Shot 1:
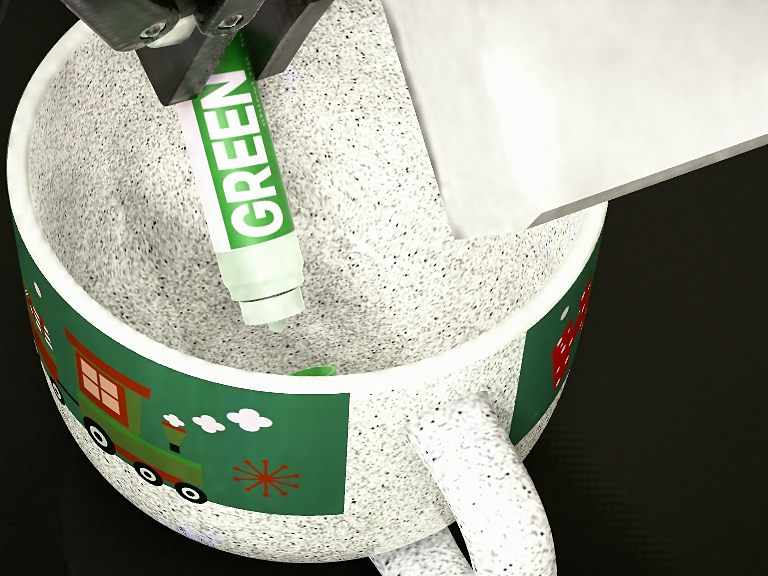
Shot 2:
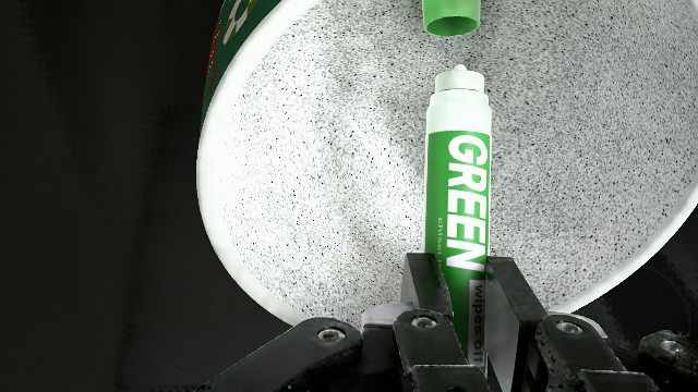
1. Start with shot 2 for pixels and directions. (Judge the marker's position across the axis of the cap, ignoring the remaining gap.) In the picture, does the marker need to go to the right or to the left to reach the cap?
It needs to go to the left.
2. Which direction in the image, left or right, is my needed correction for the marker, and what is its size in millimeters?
Left, 1.9 mm
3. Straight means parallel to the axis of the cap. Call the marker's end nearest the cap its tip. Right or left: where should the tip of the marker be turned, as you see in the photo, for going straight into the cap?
left
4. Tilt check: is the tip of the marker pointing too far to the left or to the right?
right
